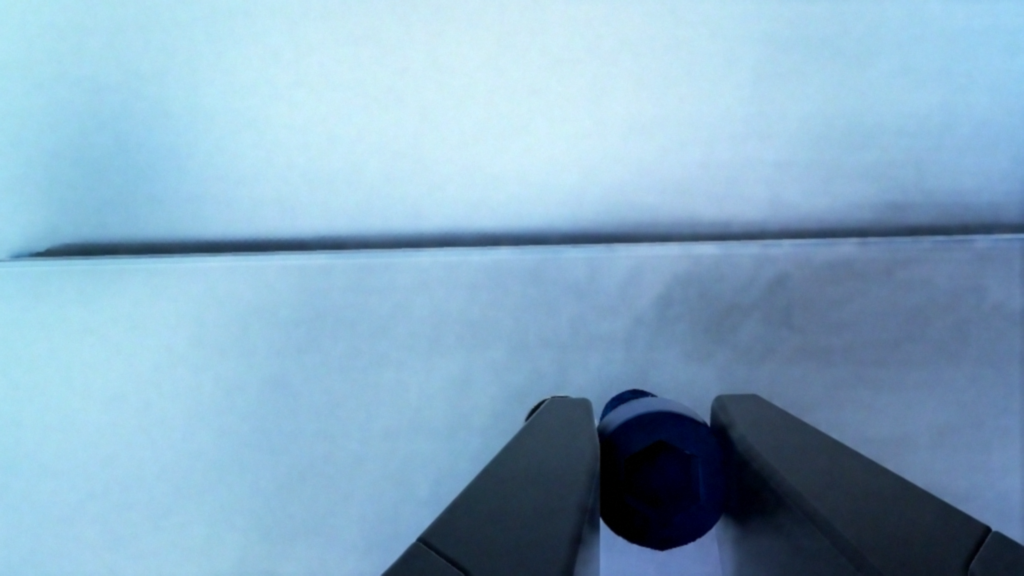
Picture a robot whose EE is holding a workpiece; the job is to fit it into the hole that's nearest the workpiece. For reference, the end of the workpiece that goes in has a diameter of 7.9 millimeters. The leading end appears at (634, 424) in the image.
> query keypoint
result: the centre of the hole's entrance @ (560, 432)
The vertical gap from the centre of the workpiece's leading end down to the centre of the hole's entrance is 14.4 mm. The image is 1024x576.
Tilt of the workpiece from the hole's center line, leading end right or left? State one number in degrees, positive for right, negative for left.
1.0

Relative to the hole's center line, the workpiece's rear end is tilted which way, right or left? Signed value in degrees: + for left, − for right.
1.0

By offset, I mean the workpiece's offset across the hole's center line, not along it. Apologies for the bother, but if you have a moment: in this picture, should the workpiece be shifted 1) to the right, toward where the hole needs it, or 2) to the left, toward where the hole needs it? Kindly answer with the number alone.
2

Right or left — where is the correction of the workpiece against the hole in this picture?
Left

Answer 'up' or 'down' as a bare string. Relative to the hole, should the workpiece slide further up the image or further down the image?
down

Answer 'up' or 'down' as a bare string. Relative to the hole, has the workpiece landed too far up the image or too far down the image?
up

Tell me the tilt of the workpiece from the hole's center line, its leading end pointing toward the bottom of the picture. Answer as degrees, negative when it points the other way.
-0.4

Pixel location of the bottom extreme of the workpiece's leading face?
(634, 459)

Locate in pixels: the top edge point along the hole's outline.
(560, 396)

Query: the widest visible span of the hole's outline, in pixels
73

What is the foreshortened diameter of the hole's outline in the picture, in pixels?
71

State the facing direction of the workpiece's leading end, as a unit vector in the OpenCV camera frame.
[0.02, -0.06, 1.00]

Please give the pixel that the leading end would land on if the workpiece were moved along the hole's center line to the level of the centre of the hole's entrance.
(623, 404)
